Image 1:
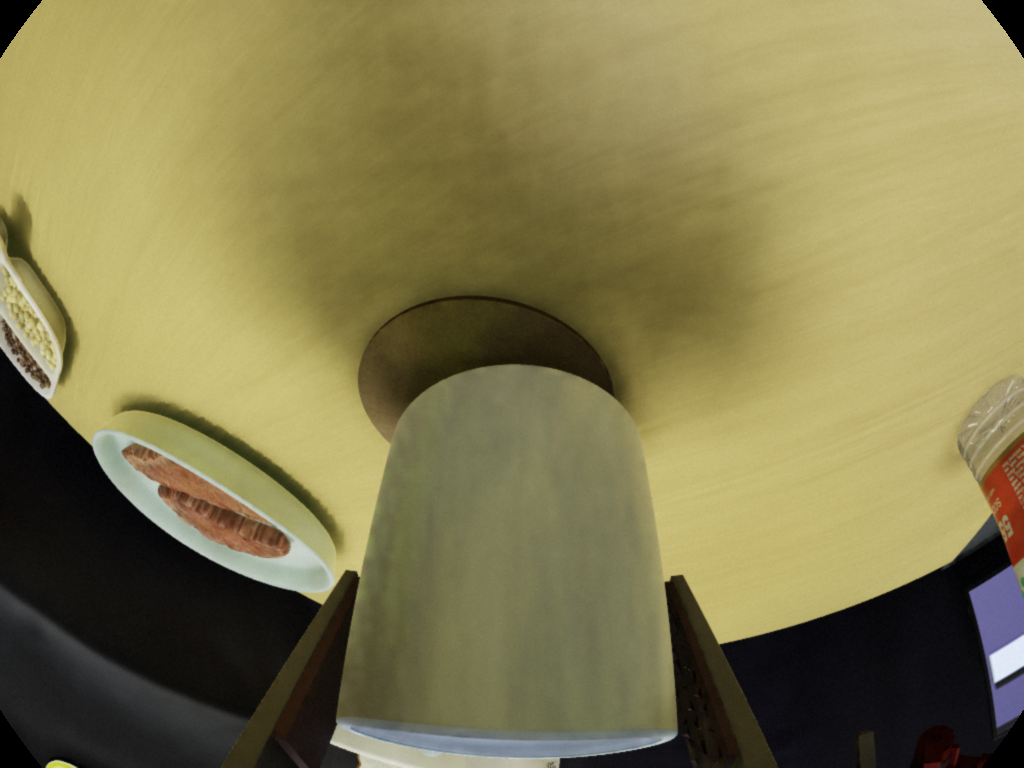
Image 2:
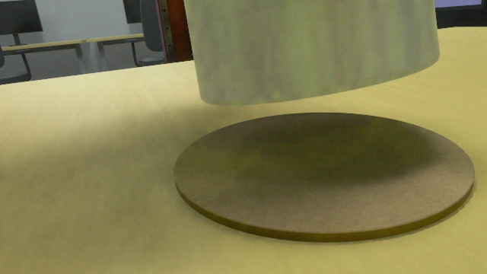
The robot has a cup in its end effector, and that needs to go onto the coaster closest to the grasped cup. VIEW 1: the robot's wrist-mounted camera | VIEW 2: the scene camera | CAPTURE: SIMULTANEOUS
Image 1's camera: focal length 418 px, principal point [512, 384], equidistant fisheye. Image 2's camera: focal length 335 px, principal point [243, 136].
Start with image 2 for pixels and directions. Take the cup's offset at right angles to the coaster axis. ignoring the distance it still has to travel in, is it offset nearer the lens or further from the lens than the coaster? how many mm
further from the lens, 15 mm
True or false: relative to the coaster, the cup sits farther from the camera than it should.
True
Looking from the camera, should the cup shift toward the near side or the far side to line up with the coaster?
Near side
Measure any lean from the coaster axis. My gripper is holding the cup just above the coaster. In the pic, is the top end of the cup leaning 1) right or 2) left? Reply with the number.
2
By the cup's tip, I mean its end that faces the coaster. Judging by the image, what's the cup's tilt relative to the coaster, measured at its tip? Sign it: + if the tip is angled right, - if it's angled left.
7°
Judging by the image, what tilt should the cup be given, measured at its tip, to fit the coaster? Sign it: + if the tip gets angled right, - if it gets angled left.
-7°
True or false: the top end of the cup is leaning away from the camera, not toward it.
True
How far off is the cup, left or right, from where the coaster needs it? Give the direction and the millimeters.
1 mm right
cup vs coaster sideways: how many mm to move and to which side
1 mm, left
